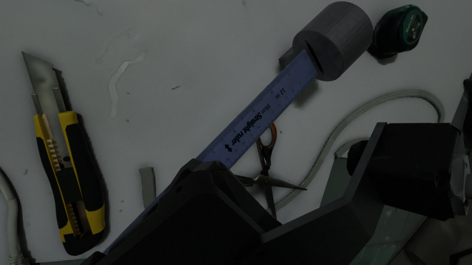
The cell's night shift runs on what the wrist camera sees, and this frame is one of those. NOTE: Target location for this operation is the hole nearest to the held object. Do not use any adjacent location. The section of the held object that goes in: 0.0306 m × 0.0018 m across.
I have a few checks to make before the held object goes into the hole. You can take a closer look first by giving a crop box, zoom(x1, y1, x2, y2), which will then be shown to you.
zoom(230, 10, 340, 120)
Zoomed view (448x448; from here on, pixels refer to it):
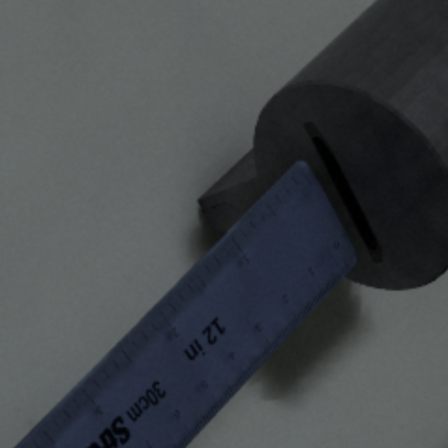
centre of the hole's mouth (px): (347, 195)
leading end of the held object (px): (332, 209)
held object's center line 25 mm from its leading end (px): (268, 275)
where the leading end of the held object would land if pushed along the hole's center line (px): (344, 198)

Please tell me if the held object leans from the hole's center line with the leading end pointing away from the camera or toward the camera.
away

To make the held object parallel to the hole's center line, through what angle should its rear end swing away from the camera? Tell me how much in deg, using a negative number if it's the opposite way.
+5

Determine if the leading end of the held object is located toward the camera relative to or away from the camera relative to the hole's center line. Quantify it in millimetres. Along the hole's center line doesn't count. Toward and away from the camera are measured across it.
1.5 mm away

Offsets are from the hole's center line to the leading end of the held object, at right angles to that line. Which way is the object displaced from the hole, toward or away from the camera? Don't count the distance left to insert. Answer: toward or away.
away
